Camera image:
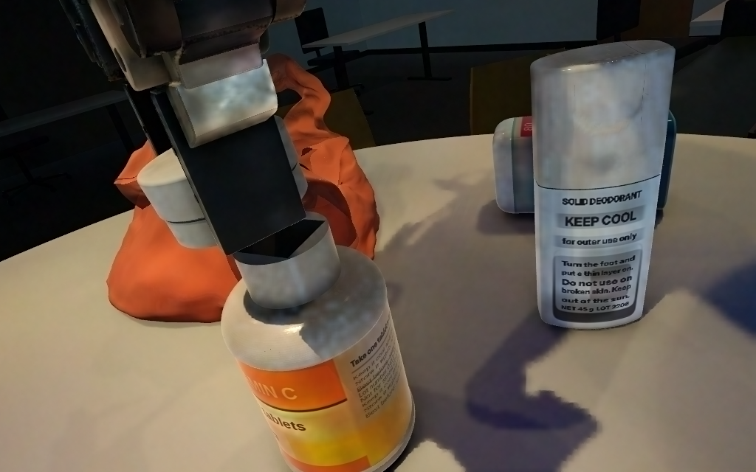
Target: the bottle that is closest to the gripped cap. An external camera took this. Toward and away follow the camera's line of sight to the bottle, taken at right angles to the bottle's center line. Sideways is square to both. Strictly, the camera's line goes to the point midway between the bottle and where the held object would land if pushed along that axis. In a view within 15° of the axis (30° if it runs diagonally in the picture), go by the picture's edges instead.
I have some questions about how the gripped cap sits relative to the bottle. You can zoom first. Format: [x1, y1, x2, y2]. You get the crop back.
[150, 90, 440, 380]
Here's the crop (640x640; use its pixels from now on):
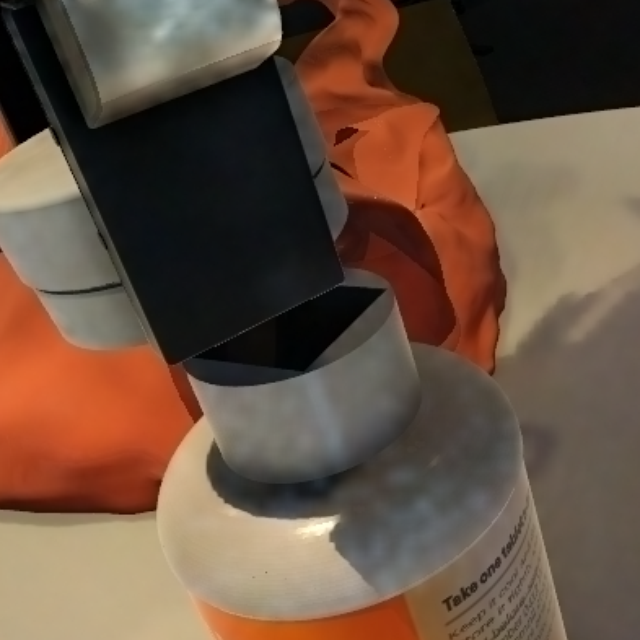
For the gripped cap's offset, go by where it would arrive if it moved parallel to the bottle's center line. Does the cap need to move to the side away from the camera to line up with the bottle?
Yes
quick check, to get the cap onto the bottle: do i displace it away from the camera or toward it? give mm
away from the camera, 7.3 mm
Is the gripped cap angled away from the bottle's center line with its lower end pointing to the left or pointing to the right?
Right
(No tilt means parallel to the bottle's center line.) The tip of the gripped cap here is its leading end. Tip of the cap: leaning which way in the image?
Right
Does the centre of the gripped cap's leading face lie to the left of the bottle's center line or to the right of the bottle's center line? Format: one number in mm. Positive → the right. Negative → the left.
-7.2
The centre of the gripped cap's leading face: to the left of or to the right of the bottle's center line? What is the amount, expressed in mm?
Left, 7.2 mm
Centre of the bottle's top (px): (288, 322)
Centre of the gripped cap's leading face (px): (205, 259)
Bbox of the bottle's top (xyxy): [179, 267, 394, 386]
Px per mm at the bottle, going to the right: 7.2
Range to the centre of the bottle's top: 14.6 cm
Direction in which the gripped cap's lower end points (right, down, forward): [0.29, 0.82, 0.50]
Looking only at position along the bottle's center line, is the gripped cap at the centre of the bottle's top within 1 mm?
No
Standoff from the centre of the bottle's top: 16.0 mm
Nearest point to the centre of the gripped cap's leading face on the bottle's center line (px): (252, 222)
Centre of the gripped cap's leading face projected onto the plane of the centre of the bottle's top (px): (246, 363)
